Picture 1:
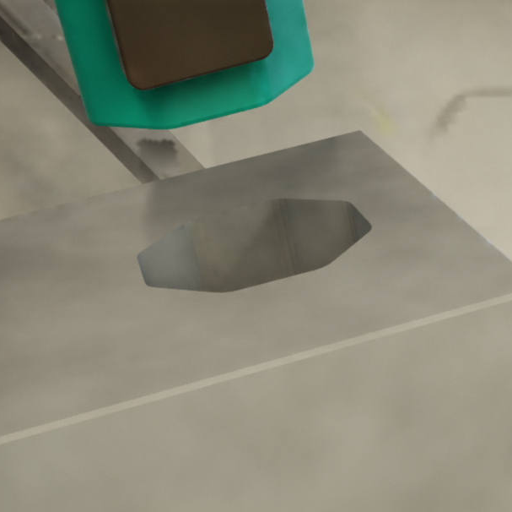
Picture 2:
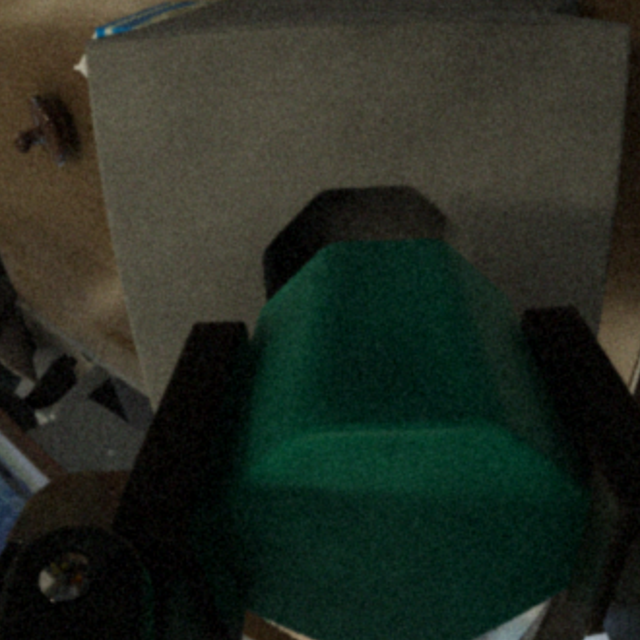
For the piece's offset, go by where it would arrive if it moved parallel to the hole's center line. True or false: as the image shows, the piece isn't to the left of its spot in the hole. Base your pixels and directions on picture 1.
False

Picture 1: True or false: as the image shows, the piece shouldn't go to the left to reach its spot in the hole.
True

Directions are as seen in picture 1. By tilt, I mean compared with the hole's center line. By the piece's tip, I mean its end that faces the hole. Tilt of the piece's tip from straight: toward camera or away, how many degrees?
Away, 5°

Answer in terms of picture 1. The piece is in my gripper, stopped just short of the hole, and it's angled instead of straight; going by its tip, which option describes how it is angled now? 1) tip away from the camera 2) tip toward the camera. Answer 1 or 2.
1

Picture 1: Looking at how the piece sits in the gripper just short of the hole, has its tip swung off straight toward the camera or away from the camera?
Its tip has swung 5° away from the camera.
